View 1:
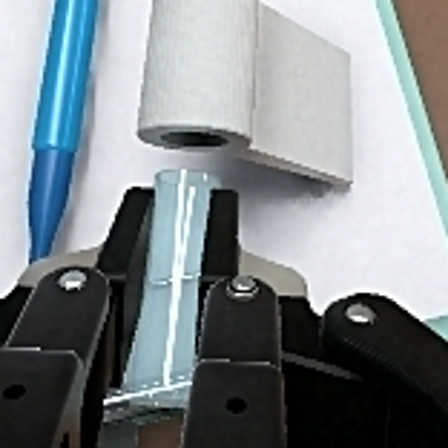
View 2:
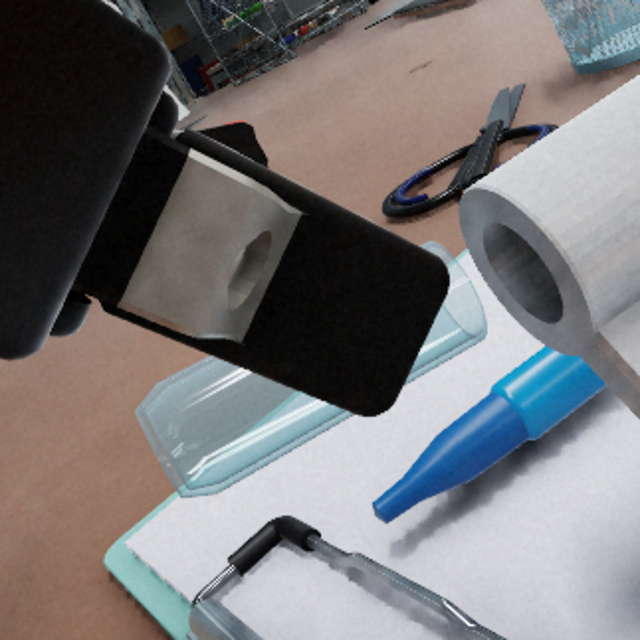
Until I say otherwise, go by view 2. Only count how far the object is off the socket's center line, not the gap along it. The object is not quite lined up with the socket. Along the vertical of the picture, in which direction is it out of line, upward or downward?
Upward
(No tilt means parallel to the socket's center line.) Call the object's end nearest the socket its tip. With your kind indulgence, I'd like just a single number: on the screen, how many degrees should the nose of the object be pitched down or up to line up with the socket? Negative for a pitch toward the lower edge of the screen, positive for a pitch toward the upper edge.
+5°
